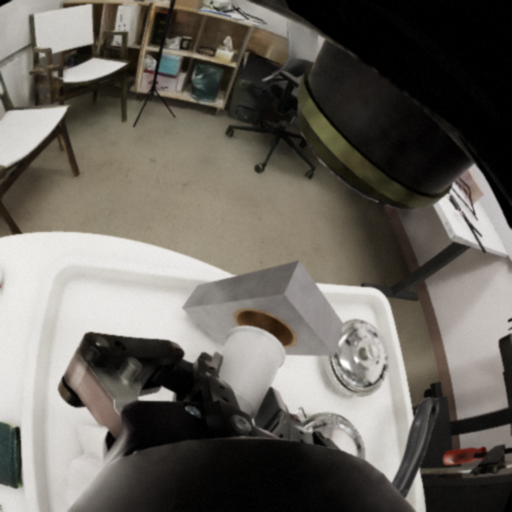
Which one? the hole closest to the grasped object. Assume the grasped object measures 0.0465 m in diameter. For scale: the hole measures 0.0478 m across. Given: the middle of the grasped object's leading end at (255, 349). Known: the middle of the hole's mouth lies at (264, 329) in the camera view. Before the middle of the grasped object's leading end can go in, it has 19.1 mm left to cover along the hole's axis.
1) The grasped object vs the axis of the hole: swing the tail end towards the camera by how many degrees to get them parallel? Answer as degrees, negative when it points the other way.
-17
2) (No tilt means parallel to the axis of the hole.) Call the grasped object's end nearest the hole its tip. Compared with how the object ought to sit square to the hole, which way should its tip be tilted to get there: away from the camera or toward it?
Toward it
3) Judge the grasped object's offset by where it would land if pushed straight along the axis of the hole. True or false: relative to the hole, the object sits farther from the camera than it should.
False
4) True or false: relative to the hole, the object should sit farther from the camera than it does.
True
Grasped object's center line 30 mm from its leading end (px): (239, 379)
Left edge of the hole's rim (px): (236, 316)
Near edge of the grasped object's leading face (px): (264, 329)
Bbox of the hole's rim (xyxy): [236, 310, 293, 346]
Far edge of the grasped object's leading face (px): (247, 364)
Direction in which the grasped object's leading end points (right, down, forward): [0.34, -0.44, 0.83]
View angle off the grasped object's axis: 51°
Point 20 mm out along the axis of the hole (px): (254, 351)
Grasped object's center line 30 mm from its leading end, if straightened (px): (237, 384)
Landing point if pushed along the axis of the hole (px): (265, 328)
